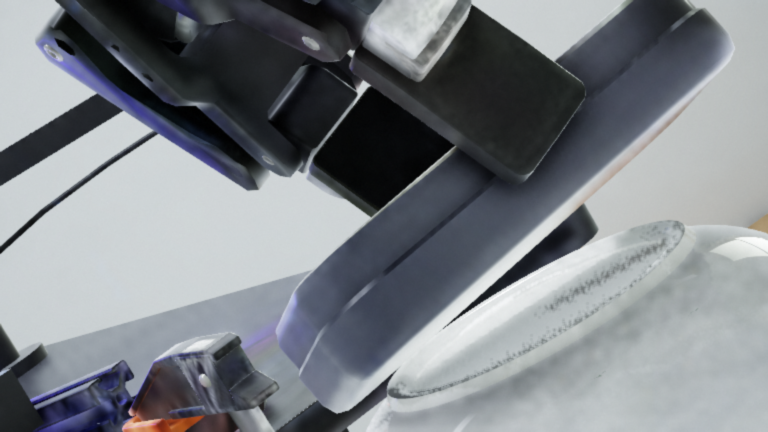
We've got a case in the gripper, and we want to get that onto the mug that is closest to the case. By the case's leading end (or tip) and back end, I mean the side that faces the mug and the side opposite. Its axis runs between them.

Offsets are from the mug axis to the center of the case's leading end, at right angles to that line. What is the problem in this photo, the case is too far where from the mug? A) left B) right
B
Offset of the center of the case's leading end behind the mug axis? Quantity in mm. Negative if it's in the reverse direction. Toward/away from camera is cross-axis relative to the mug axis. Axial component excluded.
-7.8
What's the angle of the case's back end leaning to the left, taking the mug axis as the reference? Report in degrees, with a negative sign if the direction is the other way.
13
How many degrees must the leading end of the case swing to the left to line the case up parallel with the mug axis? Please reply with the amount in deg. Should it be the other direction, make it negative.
13
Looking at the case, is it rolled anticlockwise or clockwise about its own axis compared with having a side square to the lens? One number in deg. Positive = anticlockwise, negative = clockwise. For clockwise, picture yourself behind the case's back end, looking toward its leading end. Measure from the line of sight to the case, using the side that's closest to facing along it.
19
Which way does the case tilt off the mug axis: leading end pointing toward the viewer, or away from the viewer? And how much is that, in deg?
Toward, 12 deg
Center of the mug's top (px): [534, 307]
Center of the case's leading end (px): [536, 238]
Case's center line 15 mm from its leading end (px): [483, 180]
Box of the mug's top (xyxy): [385, 219, 687, 400]
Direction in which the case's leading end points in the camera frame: [0.67, 0.74, -0.09]
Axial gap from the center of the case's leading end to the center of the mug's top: 13.1 mm
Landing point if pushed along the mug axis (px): [569, 296]
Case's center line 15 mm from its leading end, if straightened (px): [497, 170]
